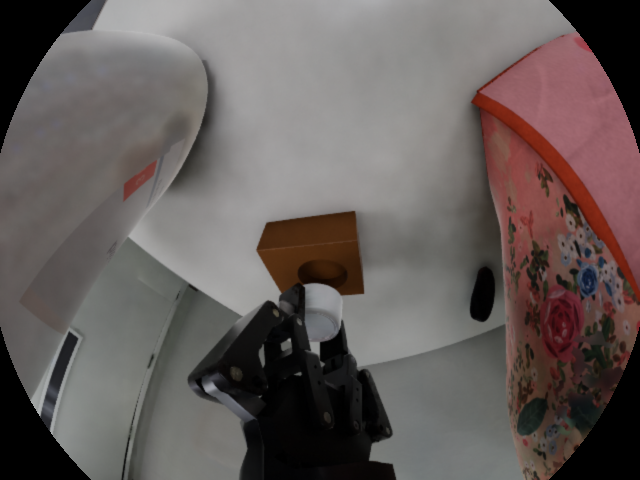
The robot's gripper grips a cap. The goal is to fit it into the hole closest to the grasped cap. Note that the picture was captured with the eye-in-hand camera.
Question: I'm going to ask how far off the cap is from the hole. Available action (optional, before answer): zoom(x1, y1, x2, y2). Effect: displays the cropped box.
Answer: zoom(250, 240, 360, 350)
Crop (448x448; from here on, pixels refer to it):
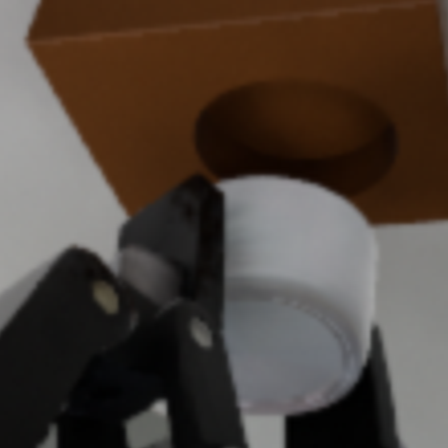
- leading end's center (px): (269, 253)
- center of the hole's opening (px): (296, 147)
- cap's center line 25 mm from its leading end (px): (257, 352)
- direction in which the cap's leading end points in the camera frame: [0.07, -0.53, 0.84]
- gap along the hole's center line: 27.9 mm
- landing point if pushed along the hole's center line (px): (280, 146)
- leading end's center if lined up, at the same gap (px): (287, 255)

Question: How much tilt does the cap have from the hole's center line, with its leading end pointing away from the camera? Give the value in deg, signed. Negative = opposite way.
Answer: 11

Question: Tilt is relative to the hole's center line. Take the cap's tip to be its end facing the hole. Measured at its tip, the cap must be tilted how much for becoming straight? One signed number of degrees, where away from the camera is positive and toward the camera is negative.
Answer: -11°

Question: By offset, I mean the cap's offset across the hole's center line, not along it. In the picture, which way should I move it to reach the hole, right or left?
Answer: right

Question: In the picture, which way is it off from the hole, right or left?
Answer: left
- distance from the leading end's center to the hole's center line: 3.7 mm
